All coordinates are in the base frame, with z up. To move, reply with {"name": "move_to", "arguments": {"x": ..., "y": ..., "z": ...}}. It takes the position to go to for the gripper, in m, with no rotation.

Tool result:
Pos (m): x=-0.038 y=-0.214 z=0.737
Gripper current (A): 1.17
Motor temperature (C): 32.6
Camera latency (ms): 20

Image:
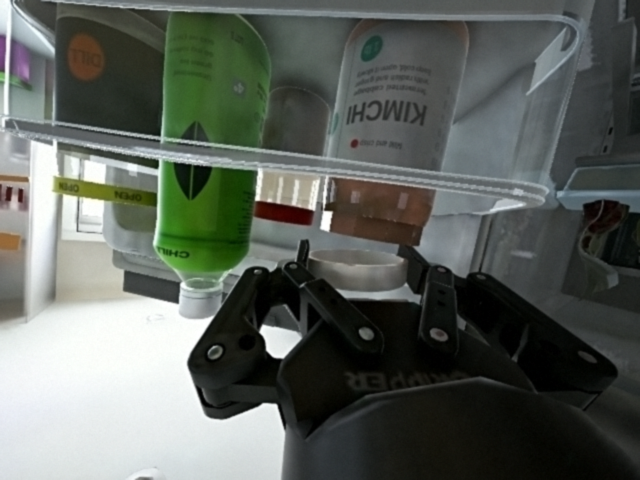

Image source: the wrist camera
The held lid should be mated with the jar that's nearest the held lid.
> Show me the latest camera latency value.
20 ms

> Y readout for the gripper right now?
-0.214
